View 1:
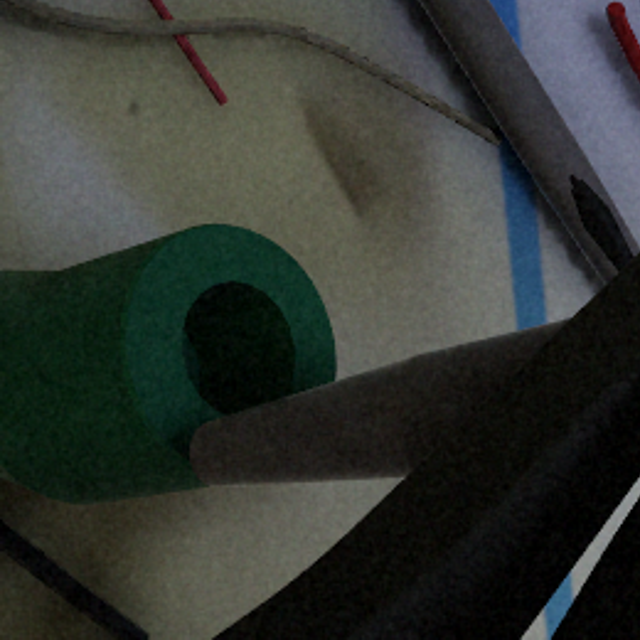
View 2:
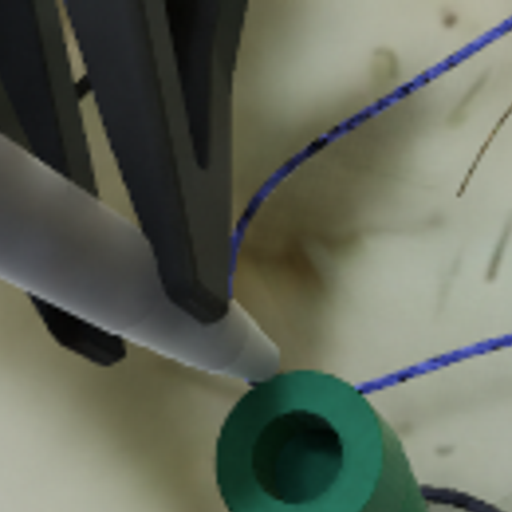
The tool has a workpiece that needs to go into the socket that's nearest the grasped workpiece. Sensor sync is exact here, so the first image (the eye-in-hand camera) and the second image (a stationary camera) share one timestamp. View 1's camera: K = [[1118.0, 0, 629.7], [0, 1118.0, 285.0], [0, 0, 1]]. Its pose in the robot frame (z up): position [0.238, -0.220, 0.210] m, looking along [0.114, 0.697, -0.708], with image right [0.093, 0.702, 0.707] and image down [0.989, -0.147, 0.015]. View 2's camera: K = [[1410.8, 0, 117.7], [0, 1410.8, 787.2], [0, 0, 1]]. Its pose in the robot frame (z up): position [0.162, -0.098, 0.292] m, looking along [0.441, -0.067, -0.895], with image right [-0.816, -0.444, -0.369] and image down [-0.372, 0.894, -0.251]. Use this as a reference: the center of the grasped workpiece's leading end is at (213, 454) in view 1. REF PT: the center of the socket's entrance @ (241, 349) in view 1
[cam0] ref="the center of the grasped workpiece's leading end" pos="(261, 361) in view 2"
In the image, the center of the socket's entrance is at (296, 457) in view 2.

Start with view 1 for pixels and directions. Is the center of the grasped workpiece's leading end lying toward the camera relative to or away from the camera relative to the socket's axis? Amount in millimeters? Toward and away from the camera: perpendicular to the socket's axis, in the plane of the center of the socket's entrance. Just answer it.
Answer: Toward, 10.5 mm

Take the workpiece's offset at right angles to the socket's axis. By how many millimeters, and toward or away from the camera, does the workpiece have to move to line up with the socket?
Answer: 10.5 mm away from the camera.

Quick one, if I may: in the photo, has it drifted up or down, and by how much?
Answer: Down, 9.3 mm

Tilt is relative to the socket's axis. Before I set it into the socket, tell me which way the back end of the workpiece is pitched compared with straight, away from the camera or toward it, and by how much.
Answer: Away from the camera by 3°
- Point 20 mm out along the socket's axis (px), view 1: (387, 314)
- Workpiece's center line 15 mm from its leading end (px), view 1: (339, 431)
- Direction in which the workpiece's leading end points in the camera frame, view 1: [-0.87, 0.19, 0.45]
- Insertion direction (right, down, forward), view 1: [-0.85, 0.19, 0.50]
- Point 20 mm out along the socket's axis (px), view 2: (265, 435)
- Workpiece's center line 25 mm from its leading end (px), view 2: (211, 332)
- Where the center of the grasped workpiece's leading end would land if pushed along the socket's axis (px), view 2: (270, 370)
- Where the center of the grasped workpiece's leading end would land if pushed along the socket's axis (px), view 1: (170, 461)

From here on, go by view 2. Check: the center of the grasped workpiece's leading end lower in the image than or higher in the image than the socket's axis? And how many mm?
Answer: Higher, 13.4 mm

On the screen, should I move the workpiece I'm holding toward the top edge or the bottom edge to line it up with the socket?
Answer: bottom
